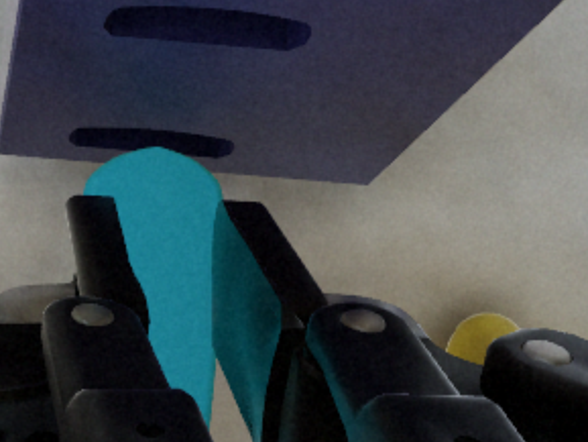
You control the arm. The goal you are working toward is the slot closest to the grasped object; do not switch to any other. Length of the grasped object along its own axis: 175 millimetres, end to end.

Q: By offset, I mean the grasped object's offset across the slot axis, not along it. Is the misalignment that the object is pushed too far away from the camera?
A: No
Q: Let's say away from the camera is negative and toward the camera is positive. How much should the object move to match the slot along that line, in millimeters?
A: -3.8 mm
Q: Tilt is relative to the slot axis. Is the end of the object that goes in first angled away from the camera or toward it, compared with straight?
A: toward
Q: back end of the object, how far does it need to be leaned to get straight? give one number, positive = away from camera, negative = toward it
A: -13°
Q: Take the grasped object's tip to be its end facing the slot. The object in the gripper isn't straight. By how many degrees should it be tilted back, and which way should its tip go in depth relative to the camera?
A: 13°, tip away from the camera
